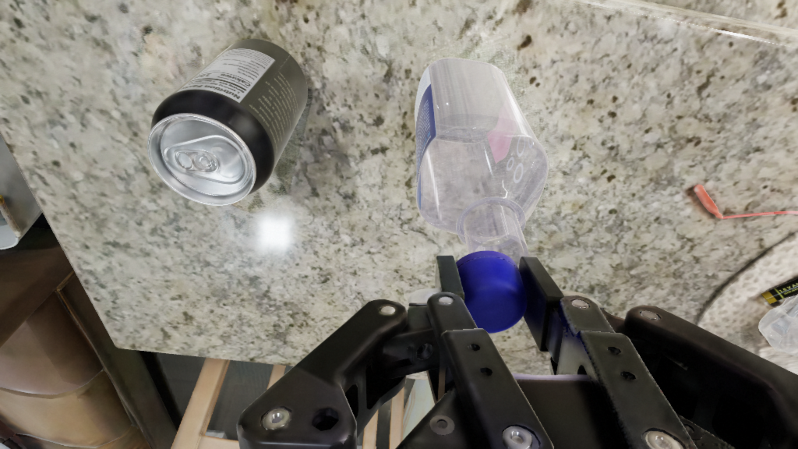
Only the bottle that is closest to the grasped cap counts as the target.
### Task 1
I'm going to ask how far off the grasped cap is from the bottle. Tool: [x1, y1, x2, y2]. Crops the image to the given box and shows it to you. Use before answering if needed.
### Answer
[410, 190, 560, 340]
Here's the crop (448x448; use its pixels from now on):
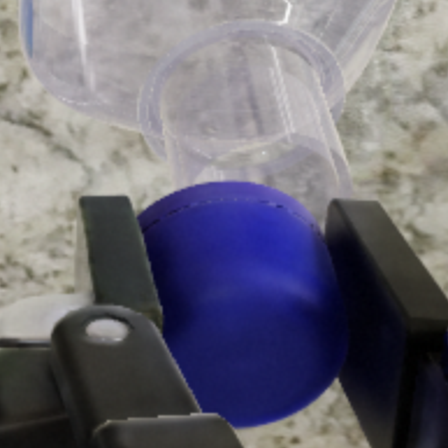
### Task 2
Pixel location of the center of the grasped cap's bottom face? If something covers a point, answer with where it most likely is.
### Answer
x=218, y=262
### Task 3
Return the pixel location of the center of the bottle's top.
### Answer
x=263, y=198
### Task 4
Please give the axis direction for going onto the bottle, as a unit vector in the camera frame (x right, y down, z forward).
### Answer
[0.02, -0.63, 0.77]
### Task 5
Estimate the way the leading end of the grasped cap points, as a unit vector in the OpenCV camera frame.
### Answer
[0.02, -0.56, 0.83]
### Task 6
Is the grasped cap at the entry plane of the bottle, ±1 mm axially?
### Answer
No
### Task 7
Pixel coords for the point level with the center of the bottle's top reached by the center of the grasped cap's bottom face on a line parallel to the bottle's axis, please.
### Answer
x=213, y=236
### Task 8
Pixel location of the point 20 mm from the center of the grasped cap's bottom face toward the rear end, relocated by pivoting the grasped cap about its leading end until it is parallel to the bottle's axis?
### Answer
x=239, y=374
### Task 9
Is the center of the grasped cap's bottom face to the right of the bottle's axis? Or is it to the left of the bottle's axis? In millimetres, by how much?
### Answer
Left, 8.2 mm
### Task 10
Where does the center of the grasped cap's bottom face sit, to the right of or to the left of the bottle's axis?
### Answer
Left
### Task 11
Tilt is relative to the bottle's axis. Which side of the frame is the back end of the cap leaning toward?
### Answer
Right
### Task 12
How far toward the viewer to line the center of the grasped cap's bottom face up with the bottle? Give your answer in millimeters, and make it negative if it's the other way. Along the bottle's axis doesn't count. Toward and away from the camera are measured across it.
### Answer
5.9
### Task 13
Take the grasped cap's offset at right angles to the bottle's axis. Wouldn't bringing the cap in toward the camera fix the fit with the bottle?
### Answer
Yes
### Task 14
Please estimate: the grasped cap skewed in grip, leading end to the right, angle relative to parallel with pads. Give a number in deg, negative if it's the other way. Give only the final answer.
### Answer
0
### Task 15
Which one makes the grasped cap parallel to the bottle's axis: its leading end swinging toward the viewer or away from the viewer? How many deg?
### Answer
Toward, 5°
